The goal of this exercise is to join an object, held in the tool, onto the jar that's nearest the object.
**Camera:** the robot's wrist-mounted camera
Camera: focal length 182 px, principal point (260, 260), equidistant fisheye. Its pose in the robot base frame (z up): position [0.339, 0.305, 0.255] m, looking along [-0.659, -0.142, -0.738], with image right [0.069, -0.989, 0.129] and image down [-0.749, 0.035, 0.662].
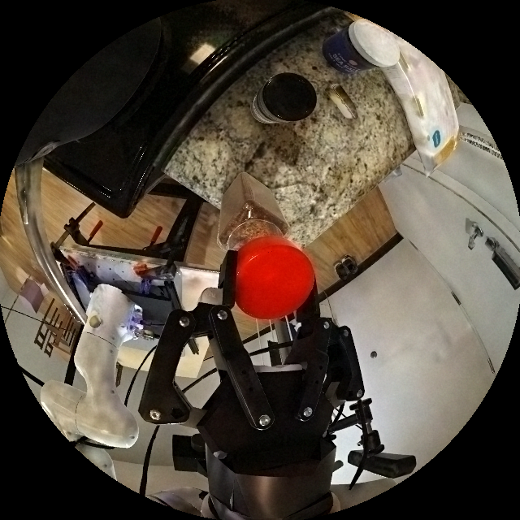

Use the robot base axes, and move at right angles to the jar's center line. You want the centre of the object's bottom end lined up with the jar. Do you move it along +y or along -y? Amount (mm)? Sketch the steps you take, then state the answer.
Move right ≈ -4.8 mm, along [0.22, -0.97, 0.00]
Move farther from the camera ≈ 3.6 mm, along [-0.97, -0.22, 0.00]
y: -4.8 × -0.97 + 3.6 × -0.22 = 3.9 mm
Answer: +y, 3.9 mm

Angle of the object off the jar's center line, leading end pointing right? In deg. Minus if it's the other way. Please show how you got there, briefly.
Leading end at (267, 272)
20 mm back along its center line: (275, 286)
If it were straight, that would be at (272, 294)
The difference has a component of 4.6 px right
At about 1.53 px/mm, that's 4.6 / 1.53 = 3.0 mm
Its rear end leans asin(3.0 / 20) = 9° that way, so its leading end points left
Answer: -9

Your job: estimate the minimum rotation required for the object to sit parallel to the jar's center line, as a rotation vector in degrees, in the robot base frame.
[-5, -20, 0]

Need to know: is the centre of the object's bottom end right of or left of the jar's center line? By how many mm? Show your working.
Leading end at (267, 272), jar at (259, 260)
Gap along the axis ≈ 18.6 mm
Pushed straight on, it lands at (264, 256)
Its miss has a component of 5.8 px right
Scale that way ≈ 1.22 px/mm
Offset = 5.8 / 1.22 = 4.8 mm
Answer: Right, 4.8 mm

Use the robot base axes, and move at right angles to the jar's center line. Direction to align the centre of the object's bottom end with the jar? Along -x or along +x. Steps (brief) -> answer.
Move right ≈ -4.8 mm, along [0.22, -0.97, 0.00]
Move farther from the camera ≈ 3.6 mm, along [-0.97, -0.22, 0.00]
x: -4.8 × 0.22 + 3.6 × -0.97 = -4.5 mm
Answer: -x

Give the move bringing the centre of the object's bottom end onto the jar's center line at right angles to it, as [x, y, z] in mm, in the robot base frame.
[-4.6, 3.8, 0.0]

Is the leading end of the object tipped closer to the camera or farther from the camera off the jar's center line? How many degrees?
Farther, 18°

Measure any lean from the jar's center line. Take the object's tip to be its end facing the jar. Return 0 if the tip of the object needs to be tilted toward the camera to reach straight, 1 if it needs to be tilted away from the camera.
0

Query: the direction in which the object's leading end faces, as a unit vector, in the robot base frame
[-0.33, 0.08, -0.94]

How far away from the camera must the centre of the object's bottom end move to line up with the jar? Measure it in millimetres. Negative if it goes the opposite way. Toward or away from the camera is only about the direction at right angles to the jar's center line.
3.6

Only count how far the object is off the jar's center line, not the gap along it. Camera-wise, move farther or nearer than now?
Farther

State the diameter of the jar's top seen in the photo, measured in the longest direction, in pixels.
61 px

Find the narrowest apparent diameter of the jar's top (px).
45 px

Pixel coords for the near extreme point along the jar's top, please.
(253, 235)

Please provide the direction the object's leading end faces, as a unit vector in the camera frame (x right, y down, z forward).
[-0.22, -0.37, 0.90]

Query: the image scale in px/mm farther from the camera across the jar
0.9
